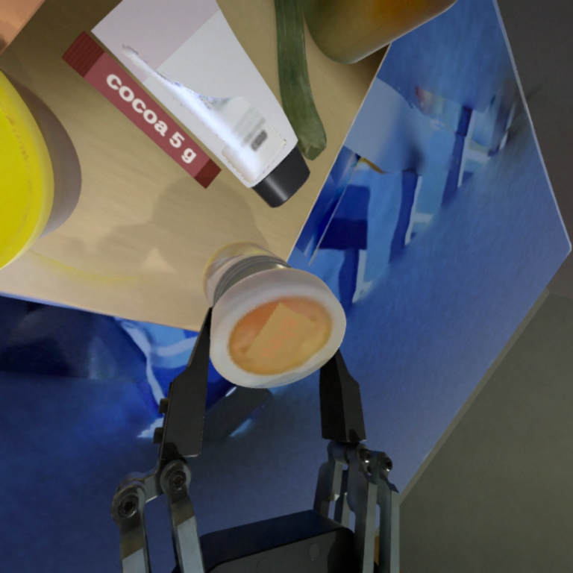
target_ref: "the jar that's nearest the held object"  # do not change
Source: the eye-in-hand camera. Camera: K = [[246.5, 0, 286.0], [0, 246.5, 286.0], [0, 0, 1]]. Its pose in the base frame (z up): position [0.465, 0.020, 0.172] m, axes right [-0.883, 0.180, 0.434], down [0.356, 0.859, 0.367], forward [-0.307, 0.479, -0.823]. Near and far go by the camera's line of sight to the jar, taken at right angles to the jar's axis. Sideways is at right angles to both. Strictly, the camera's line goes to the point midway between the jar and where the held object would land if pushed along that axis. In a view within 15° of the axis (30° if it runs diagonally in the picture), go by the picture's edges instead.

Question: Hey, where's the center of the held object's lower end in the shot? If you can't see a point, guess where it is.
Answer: [275, 323]
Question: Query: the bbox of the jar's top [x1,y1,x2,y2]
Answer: [217, 261, 305, 346]
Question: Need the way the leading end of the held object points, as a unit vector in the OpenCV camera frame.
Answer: [-0.27, -0.54, 0.80]
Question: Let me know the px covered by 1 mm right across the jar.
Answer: 1.5
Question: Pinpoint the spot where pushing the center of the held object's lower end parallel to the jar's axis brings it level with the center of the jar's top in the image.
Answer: [256, 300]
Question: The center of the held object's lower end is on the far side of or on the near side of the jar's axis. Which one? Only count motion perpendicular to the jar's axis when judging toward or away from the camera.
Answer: near side
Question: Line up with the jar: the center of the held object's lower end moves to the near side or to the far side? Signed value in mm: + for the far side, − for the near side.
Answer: 7.1
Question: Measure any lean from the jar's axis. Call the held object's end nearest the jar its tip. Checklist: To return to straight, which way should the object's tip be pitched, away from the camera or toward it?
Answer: The tip should be pitched 3.3° away from the camera.
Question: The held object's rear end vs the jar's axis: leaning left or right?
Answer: left
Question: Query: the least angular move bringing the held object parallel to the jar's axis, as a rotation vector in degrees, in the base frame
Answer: [8, -12, 0]
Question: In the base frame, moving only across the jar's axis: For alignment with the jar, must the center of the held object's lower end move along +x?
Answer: no
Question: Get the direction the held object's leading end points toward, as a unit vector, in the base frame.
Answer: [-0.20, -0.13, -0.97]
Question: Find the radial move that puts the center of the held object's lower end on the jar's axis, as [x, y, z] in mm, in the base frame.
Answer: [-4.1, 6.1, 0.0]
